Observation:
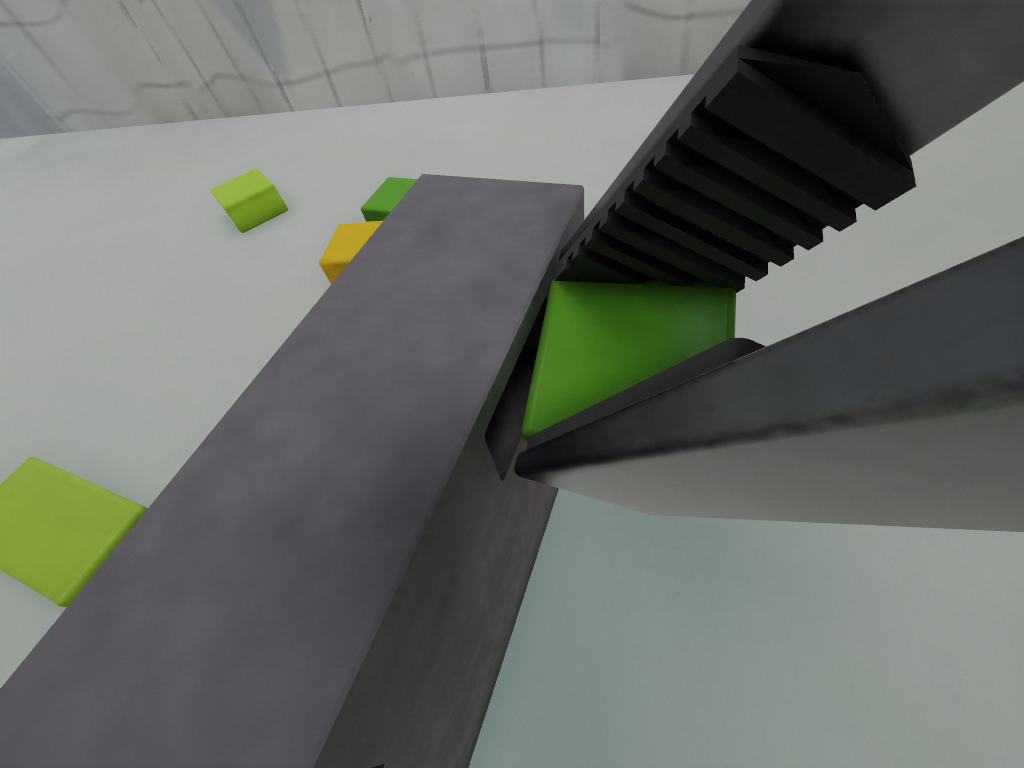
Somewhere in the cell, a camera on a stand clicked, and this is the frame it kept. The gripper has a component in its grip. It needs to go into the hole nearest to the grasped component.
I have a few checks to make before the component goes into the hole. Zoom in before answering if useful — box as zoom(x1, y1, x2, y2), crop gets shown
zoom(390, 160, 810, 580)
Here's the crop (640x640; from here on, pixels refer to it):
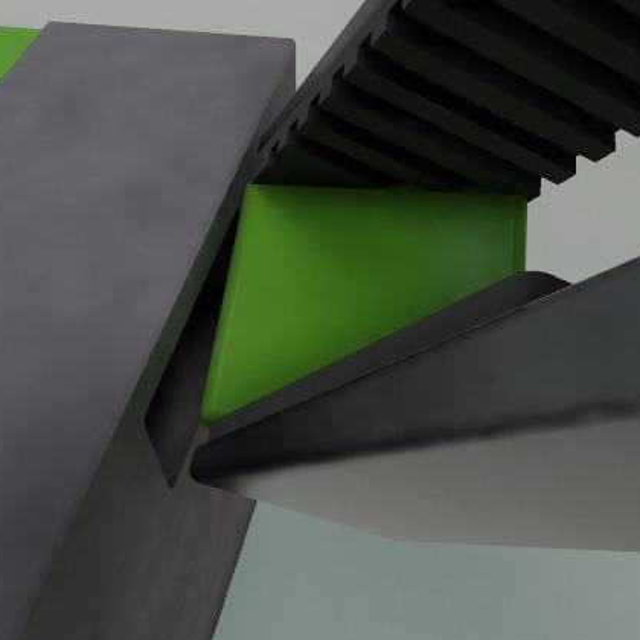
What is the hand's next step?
Swing the component's back end 6° toward the bottom of the picture and 2° nearer to the camera, pivoting on its leading end. Twist it 13° clockwise, as seen from its back end. Move the component 3.5 mm toward the bottom of the picture and 0.6 mm nearer to the camera. Then push it straight in.
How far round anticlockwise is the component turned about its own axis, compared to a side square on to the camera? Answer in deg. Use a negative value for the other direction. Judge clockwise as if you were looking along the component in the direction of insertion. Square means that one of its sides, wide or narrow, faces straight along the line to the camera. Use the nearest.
-24
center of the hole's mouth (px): (205, 347)
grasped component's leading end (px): (234, 321)
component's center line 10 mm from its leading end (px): (322, 330)
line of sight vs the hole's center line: 74°
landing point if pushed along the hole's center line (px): (213, 317)
